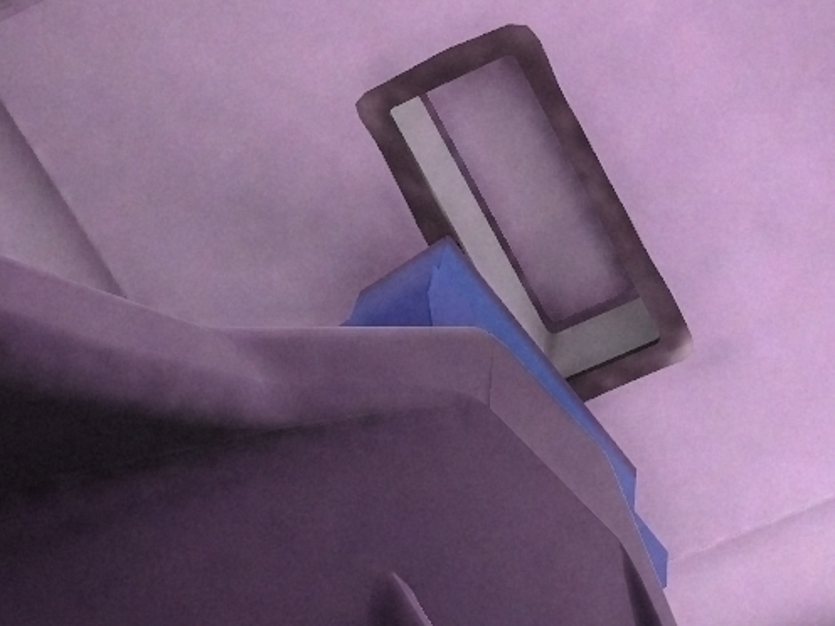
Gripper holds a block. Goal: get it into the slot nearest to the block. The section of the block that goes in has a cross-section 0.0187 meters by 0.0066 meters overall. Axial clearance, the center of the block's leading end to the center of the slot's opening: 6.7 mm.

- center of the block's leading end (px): (501, 382)
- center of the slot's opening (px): (528, 229)
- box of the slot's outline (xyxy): [383, 50, 665, 394]
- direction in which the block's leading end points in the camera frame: [0.04, -0.44, 0.90]
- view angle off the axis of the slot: 22°
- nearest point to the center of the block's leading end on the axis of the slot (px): (519, 273)
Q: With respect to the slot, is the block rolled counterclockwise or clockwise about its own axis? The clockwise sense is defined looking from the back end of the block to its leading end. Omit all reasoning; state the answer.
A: counterclockwise
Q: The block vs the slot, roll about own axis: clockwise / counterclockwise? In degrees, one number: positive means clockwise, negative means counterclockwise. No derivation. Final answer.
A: -10
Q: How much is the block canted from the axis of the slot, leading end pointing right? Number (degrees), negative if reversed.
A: +1
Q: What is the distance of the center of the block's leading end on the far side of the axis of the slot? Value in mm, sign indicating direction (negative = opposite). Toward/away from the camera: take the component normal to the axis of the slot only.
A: +7.1
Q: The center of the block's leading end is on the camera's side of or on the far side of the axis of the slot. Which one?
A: far side
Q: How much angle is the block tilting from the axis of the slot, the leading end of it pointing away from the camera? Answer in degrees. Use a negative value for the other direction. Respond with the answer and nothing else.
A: -1
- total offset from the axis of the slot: 7.1 mm
